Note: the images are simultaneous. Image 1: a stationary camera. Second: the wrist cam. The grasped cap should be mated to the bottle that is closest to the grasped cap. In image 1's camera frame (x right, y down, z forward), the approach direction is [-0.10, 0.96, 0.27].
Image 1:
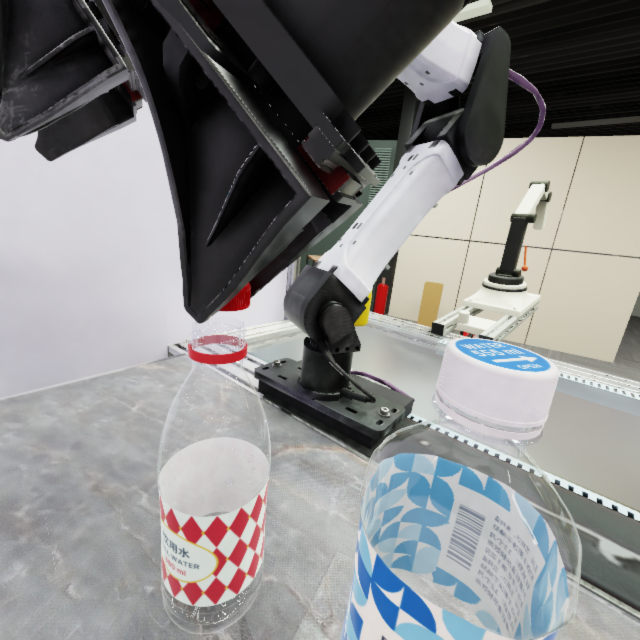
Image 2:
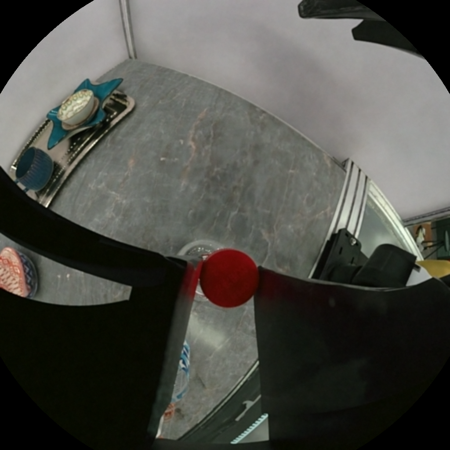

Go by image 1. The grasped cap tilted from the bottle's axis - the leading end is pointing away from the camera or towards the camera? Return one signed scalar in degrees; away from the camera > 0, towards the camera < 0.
3.3

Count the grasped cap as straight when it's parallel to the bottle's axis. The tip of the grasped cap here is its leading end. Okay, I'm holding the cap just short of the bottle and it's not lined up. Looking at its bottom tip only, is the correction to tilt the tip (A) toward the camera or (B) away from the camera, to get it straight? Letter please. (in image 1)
A

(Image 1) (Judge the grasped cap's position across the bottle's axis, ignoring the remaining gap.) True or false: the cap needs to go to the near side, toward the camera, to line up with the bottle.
True

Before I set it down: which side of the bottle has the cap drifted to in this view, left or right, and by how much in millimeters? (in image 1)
Right, 0.9 millimeters

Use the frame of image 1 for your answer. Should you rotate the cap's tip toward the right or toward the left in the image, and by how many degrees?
Toward the right, 2.1°

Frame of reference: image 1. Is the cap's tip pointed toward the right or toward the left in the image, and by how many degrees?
Toward the left, 2.1°
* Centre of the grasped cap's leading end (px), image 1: (221, 302)
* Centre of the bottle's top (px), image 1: (218, 323)
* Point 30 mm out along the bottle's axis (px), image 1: (219, 261)
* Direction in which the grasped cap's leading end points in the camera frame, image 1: [-0.15, 0.94, 0.31]
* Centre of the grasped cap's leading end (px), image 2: (227, 276)
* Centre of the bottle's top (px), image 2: (209, 279)
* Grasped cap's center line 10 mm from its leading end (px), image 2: (230, 279)
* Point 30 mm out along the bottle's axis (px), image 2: (215, 288)
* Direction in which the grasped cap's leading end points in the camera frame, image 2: [-0.11, 0.12, 0.99]
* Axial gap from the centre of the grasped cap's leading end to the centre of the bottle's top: 8.4 mm
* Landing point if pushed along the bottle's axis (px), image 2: (224, 274)
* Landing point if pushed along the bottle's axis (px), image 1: (220, 318)

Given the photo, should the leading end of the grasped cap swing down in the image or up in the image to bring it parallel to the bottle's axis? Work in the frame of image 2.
Down

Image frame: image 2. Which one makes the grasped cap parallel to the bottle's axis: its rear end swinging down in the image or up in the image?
Up
